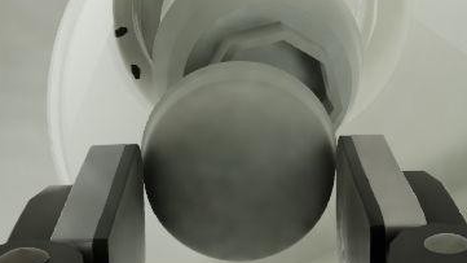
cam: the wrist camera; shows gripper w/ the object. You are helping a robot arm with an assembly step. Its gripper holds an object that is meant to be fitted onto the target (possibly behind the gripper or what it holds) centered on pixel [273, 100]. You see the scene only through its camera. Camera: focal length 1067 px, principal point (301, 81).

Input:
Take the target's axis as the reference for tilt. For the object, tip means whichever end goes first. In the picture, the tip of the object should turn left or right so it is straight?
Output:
left
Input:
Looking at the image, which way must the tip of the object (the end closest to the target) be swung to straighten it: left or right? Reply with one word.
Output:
left
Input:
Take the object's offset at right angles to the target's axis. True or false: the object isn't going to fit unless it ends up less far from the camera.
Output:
True
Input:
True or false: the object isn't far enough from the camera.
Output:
False
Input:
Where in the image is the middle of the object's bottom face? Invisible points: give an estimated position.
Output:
(239, 156)
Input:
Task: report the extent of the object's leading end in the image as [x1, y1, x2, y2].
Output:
[141, 61, 337, 246]
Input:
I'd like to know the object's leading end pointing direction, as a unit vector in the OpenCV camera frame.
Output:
[-0.05, -0.26, 0.96]
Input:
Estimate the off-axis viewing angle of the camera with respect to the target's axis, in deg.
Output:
18°
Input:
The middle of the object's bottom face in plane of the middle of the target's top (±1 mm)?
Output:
No
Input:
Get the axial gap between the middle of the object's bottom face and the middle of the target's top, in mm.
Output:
17 mm
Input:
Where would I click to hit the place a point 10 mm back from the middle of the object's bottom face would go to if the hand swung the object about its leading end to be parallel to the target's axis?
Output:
(245, 180)
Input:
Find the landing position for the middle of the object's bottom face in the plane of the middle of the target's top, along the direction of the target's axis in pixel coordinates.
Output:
(230, 121)
